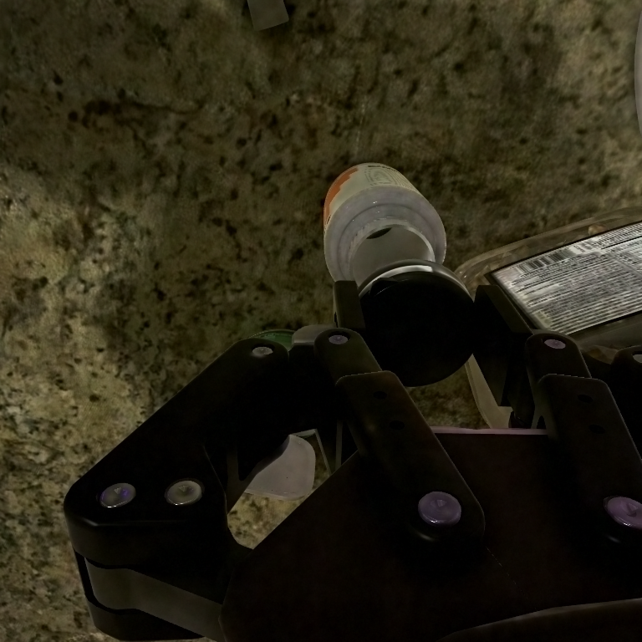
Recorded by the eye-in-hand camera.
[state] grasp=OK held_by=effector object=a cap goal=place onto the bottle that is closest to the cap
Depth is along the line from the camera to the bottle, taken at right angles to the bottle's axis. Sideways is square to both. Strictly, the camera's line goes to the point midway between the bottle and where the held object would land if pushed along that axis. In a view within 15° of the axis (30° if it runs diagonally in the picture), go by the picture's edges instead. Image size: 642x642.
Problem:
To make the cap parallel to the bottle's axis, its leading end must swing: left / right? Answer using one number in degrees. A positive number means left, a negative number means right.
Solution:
+3
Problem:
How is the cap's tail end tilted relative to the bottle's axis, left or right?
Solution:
left
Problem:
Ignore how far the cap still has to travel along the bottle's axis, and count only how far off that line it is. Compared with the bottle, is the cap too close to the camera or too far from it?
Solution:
Too far
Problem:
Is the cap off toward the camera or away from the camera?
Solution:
away from the camera
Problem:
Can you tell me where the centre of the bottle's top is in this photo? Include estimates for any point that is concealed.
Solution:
(392, 266)
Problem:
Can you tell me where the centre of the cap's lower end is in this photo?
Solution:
(409, 314)
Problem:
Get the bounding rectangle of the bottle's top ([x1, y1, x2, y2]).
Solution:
[349, 224, 435, 306]
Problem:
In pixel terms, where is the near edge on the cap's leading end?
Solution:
(388, 262)
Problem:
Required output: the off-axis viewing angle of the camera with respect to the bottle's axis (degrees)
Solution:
19
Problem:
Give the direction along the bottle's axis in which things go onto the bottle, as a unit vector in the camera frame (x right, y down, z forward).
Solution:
[0.00, -0.40, 0.92]
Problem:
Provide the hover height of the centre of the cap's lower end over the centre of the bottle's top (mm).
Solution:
25.1
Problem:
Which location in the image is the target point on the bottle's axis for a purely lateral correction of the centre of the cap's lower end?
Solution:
(401, 290)
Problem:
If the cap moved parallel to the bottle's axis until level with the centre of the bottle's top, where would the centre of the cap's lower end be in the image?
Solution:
(399, 288)
